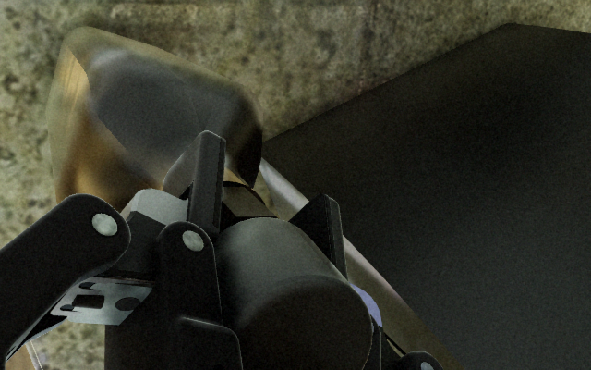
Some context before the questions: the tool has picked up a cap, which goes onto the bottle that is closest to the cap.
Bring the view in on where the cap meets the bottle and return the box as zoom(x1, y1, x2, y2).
zoom(160, 110, 420, 370)
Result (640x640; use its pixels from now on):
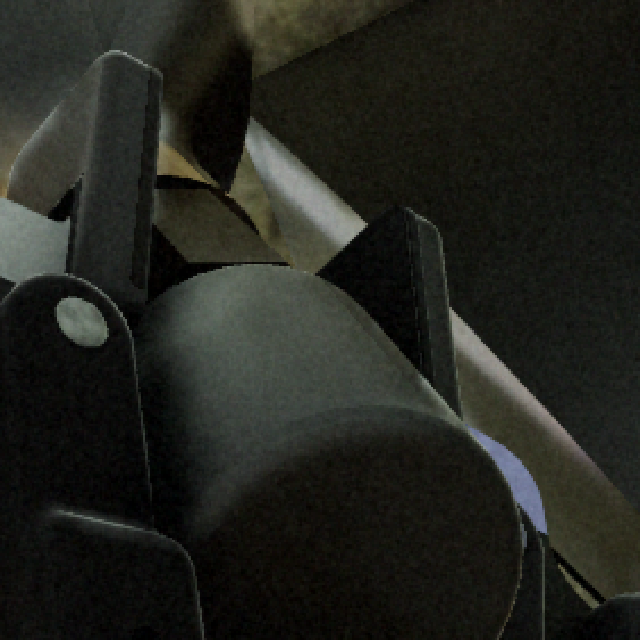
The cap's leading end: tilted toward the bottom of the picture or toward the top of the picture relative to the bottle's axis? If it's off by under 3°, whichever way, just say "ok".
ok
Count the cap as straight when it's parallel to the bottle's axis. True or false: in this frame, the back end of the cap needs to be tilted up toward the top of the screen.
True
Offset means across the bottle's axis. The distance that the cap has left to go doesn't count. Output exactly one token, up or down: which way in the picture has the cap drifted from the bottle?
down
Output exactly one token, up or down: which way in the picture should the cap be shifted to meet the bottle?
up
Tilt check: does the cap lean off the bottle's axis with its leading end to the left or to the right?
right
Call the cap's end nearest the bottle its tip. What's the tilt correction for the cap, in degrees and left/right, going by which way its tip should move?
3° left
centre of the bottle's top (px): [226, 378]
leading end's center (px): [237, 408]
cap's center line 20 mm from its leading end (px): [299, 513]
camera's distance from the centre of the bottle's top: 15.1 cm
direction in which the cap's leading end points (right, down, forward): [-0.32, -0.31, 0.89]
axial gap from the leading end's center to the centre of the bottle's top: 1.9 mm
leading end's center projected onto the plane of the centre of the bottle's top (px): [230, 400]
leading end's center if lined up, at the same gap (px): [232, 386]
